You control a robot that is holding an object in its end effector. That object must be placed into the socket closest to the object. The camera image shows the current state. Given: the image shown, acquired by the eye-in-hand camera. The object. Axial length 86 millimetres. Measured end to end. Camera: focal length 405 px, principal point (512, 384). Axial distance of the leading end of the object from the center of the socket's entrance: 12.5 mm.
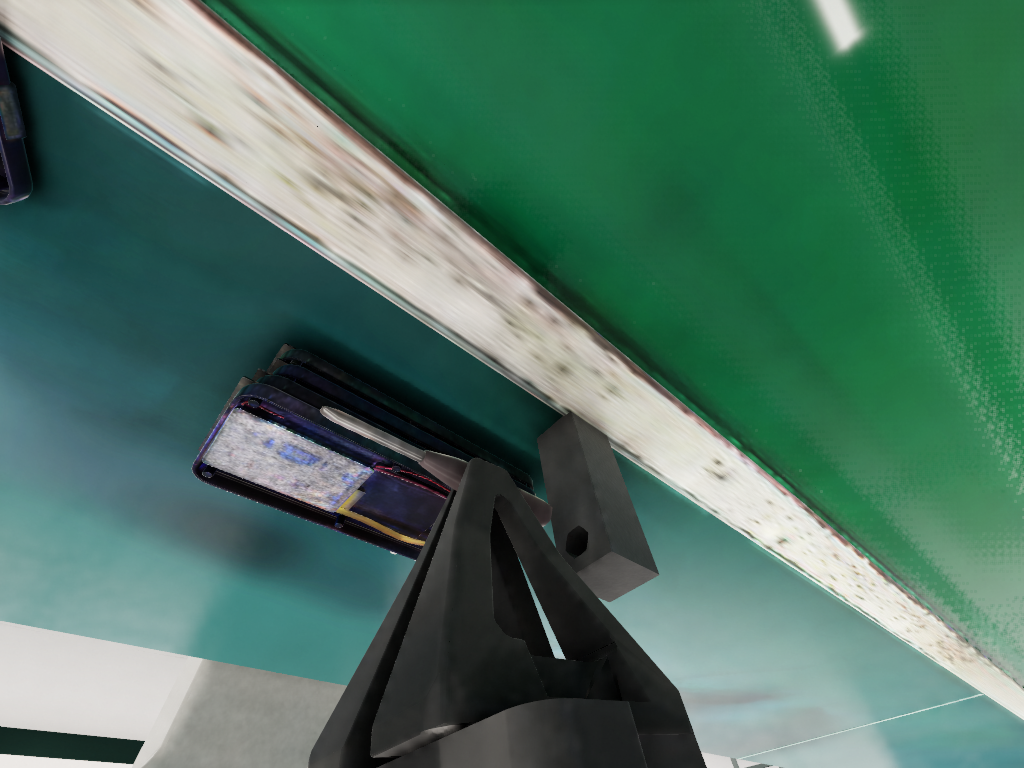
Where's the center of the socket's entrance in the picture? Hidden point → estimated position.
(576, 541)

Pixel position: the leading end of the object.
(545, 516)

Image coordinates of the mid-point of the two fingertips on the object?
(480, 475)

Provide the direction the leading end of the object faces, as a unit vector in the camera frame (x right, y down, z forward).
[0.76, 0.49, 0.43]

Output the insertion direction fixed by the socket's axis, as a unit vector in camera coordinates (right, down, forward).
[0.75, 0.50, 0.43]

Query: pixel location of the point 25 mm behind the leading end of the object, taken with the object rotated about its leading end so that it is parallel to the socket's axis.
(493, 490)

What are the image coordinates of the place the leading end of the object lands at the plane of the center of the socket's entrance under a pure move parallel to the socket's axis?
(569, 527)

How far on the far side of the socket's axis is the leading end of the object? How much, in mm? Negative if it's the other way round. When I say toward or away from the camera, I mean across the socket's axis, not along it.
6.4

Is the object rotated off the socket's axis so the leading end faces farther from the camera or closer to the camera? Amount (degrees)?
1° closer

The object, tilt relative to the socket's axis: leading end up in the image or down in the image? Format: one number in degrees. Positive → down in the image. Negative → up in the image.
-1

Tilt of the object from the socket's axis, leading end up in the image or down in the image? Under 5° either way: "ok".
ok

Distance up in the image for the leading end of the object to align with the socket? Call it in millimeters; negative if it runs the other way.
-3.3

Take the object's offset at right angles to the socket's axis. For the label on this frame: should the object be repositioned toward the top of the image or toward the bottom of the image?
Bottom
